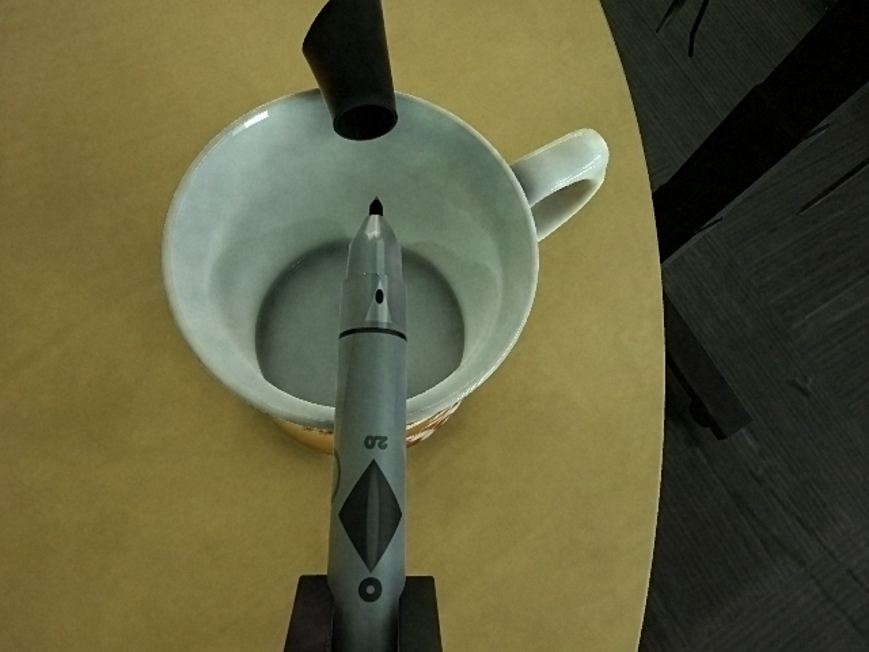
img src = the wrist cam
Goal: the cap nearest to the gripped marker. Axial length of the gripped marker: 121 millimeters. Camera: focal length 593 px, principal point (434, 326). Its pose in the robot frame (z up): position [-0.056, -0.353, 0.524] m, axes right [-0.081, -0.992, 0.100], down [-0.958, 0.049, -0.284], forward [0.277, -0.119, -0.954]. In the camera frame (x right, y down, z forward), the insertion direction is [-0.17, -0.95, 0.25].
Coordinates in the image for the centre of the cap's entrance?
(365, 122)

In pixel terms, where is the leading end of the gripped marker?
(376, 195)

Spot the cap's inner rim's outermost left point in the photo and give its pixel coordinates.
(337, 126)

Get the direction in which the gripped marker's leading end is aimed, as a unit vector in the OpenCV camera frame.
[-0.01, -0.94, 0.33]

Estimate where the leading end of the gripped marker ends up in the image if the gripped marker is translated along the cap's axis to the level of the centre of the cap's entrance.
(365, 128)

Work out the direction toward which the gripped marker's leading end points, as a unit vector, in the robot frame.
[1.00, -0.08, -0.05]

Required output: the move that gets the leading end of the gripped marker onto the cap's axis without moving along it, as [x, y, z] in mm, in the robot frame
[0.0, -0.1, 2.7]

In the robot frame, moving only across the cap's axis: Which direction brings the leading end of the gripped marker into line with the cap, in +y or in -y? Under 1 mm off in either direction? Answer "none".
none

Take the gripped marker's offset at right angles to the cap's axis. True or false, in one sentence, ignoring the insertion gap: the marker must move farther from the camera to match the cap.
False, it must not move farther from the camera.

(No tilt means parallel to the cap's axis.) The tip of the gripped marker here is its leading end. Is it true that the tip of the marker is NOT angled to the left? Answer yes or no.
yes

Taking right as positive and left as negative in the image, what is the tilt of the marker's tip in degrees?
10°

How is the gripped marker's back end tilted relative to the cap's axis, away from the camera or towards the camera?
towards
